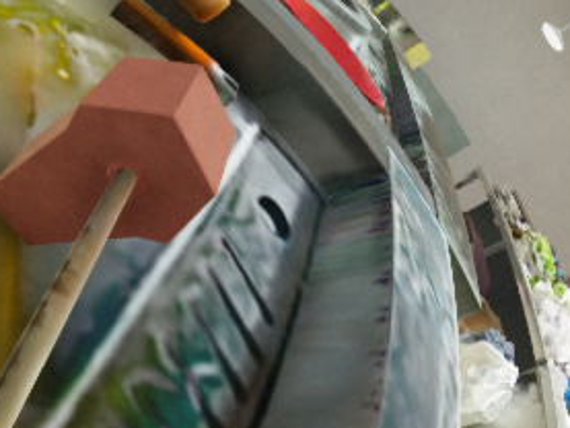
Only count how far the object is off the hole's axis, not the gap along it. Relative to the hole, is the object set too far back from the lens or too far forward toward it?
Too far forward toward the lens, 1.5 mm.
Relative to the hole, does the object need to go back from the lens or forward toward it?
Back from the lens, 1.5 mm.
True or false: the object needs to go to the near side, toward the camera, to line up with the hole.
False
